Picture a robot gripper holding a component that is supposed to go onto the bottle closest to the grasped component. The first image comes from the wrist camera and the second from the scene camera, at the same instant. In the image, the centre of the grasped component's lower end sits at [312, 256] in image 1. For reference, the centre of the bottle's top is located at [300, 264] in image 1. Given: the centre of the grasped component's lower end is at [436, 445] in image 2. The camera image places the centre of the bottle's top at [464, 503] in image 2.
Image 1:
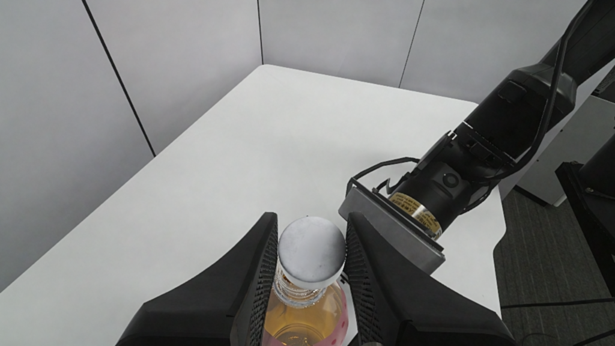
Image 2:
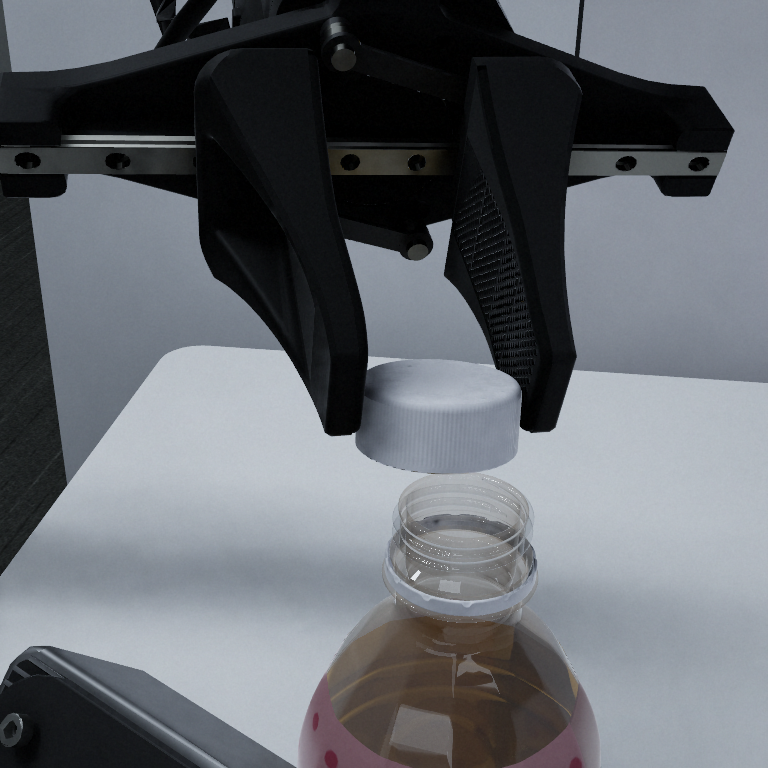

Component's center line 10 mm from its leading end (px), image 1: [312, 248]
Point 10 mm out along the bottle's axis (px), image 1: [300, 254]
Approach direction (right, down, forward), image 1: [-0.03, 0.72, 0.70]
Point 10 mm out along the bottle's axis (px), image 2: [467, 457]
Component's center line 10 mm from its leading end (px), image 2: [438, 393]
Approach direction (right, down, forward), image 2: [-0.02, 0.90, 0.44]
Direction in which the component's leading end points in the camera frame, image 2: [-0.04, 0.96, 0.29]
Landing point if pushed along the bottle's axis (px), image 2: [433, 500]
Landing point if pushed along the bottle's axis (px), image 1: [311, 268]
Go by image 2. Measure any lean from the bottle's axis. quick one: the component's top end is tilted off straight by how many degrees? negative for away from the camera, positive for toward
-9.6°
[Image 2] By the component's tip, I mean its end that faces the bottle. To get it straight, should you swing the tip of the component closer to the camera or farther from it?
farther
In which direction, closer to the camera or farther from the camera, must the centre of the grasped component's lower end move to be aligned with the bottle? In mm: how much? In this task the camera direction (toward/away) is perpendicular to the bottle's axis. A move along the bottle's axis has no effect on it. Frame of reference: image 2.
0.4 mm closer
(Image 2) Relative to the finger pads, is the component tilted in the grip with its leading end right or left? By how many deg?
0.8° left
